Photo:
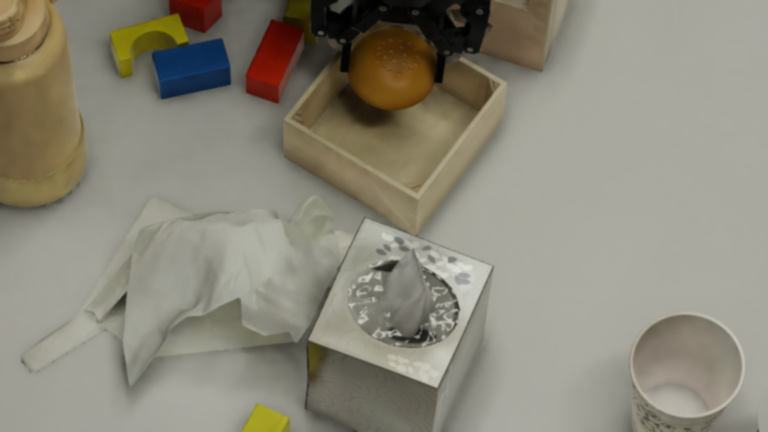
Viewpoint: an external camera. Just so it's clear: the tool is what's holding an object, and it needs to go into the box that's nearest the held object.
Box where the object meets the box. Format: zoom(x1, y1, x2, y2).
zoom(240, 0, 620, 380)
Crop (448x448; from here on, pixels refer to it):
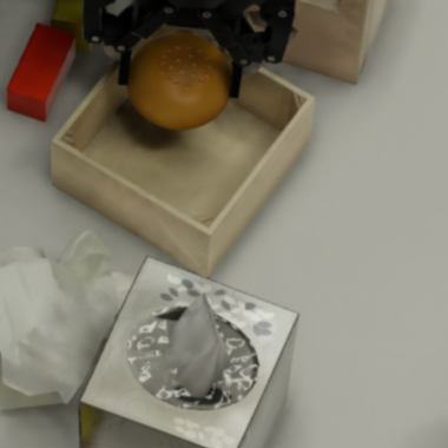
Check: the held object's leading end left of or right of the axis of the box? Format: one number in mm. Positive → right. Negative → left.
-5
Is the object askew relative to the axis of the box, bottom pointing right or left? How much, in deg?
3° left
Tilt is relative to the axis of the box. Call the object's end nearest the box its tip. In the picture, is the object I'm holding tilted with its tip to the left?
Yes
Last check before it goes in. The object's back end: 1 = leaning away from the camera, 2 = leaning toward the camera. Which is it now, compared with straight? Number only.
2
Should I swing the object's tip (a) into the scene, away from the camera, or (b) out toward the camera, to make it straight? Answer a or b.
b
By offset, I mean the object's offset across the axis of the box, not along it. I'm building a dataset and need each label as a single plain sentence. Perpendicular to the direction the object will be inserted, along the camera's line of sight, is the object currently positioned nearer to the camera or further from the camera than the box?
It is positioned further from the camera.
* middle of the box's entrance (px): [184, 119]
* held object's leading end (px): [179, 83]
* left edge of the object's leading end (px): [125, 79]
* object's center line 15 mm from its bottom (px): [180, 72]
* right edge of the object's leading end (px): [232, 86]
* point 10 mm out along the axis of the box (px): [185, 111]
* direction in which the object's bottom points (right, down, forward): [-0.06, 0.42, 0.90]
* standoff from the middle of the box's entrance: 8 mm
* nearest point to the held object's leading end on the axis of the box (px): [184, 113]
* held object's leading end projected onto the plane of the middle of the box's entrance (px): [178, 88]
